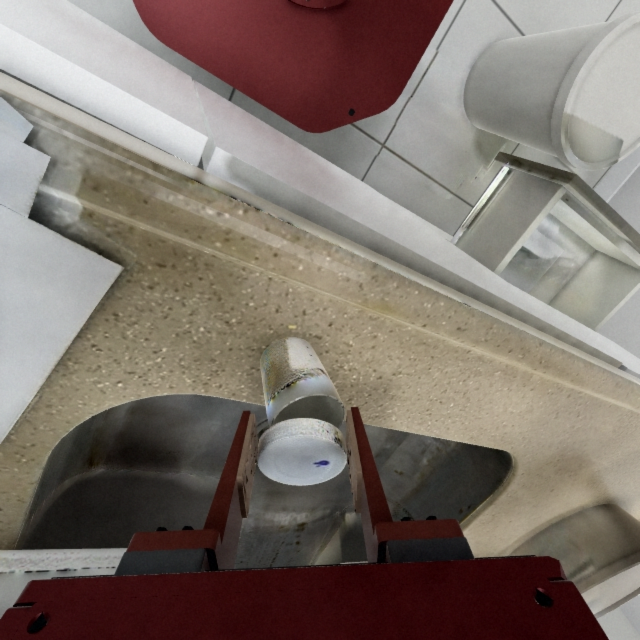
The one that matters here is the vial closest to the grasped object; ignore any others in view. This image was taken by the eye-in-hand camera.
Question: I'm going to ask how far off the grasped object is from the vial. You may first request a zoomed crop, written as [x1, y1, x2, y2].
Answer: [200, 360, 390, 550]
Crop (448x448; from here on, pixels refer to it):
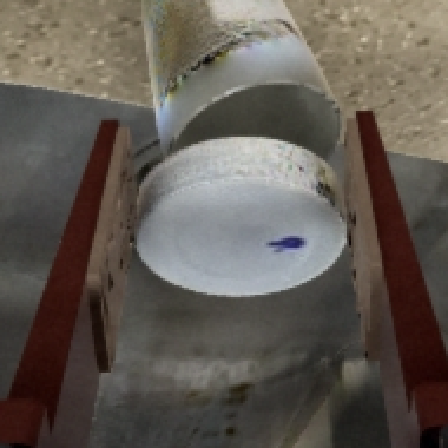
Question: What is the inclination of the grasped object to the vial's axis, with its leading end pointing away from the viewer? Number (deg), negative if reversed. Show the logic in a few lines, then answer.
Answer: Leading end at [241, 199]
10 mm back along its center line: [241, 243]
If it were straight, that would be at [253, 240]
The difference has a component of 0.3 px away from the viewer
At about 2.9 px/mm, that's 0.3 / 2.9 = 0.1 mm
Its tail end leans asin(0.1 / 10) = 1° that way, so its leading end points toward the viewer
Final answer: -1
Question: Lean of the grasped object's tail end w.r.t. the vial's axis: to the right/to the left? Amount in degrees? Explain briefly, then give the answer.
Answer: Leading end at [241, 199]
10 mm back along its center line: [241, 243]
If it were straight, that would be at [253, 240]
The difference has a component of 12.4 px to the left
At about 5.05 px/mm, that's 12.4 / 5.05 = 2.5 mm
Its tail end leans asin(2.5 / 10) = 14° that way, so its leading end points to the right
Final answer: 14° left
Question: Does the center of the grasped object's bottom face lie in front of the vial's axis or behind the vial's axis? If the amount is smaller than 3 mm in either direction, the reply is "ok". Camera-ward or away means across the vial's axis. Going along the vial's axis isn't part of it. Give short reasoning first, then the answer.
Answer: Leading end at [241, 199], vial at [256, 148]
Gap along the axis ≈ 7.1 mm
Pushed straight on, it lands at [233, 173]
Its miss has a component of 15.6 px away from the viewer
Scale that way ≈ 2.96 px/mm
Offset = 15.6 / 2.96 = 5.3 mm
Final answer: Behind
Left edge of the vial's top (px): [168, 179]
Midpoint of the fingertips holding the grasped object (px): [239, 164]
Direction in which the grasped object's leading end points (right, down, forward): [-0.04, -0.61, 0.79]
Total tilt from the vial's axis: 14°
